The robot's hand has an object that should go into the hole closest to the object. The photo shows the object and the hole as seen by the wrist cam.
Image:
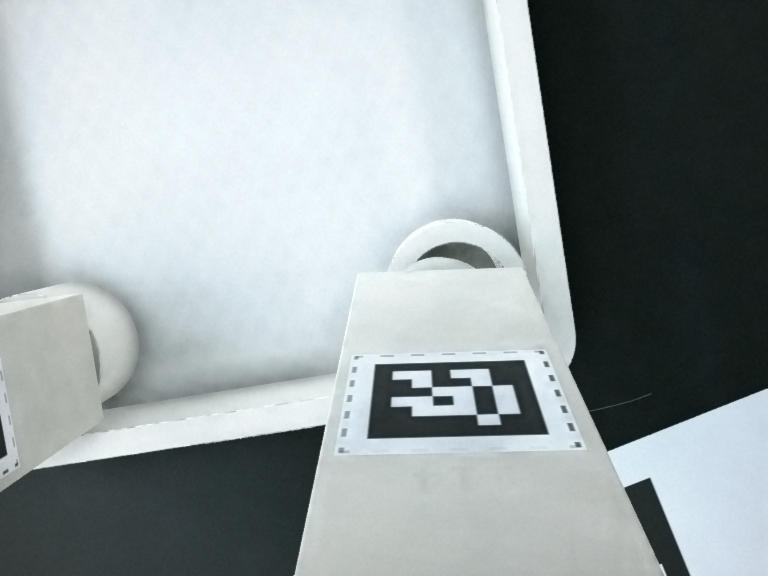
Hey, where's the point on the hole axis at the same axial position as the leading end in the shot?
[457, 299]
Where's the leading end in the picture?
[436, 299]
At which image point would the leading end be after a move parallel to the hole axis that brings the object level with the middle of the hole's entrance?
[436, 297]
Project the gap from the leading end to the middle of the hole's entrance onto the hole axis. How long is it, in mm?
Can't tell exactly from nearly end-on: about 0 to 13 mm. A look from the side would help.
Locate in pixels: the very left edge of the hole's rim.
[401, 296]
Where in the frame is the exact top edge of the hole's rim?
[456, 242]
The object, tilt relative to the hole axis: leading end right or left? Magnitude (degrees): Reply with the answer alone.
1 degree left
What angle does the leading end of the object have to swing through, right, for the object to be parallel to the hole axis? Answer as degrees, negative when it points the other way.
1
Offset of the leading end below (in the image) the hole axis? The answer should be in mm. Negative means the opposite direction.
0.1
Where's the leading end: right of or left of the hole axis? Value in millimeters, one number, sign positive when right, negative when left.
-4.4
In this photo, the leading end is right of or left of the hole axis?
left
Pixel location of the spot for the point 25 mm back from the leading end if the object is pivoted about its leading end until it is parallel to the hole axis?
[439, 316]
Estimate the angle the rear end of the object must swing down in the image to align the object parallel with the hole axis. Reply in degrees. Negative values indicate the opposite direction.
-12
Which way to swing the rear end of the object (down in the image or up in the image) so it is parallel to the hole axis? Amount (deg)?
12 degrees up
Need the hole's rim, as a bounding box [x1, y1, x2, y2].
[402, 242, 510, 350]
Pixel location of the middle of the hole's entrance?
[456, 296]
